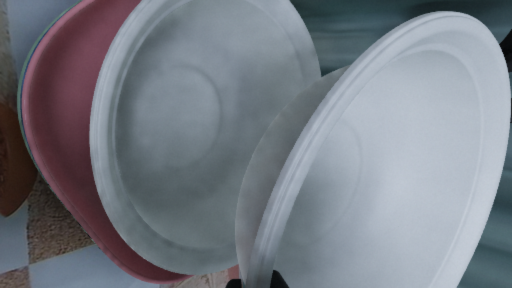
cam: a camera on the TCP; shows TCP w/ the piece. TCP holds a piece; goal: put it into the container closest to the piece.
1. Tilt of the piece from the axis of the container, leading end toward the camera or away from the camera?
away
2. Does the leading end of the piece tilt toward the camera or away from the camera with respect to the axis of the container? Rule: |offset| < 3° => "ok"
away
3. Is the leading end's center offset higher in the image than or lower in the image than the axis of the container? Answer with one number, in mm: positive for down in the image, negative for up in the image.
15.5
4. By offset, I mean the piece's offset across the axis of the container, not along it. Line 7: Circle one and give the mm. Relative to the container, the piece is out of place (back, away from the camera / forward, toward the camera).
Back, away from the camera, 9.3 mm
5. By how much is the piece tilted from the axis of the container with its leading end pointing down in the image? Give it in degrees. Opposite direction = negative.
-9
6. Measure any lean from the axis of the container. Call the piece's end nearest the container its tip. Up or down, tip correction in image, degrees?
Down 9°
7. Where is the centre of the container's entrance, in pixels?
[240, 128]
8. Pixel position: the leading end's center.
[316, 182]
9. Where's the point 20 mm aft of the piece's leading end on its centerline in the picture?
[356, 201]
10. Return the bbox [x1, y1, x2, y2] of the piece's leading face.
[240, 87, 375, 269]
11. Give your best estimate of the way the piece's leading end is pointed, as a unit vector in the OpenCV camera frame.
[-0.63, -0.29, 0.72]
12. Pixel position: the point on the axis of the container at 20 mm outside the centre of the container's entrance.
[274, 134]
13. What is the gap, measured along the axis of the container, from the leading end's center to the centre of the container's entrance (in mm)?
39.8 mm
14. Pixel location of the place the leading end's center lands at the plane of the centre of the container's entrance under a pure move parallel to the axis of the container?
[246, 163]
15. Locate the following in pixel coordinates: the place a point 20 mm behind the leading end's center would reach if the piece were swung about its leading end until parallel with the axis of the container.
[360, 194]
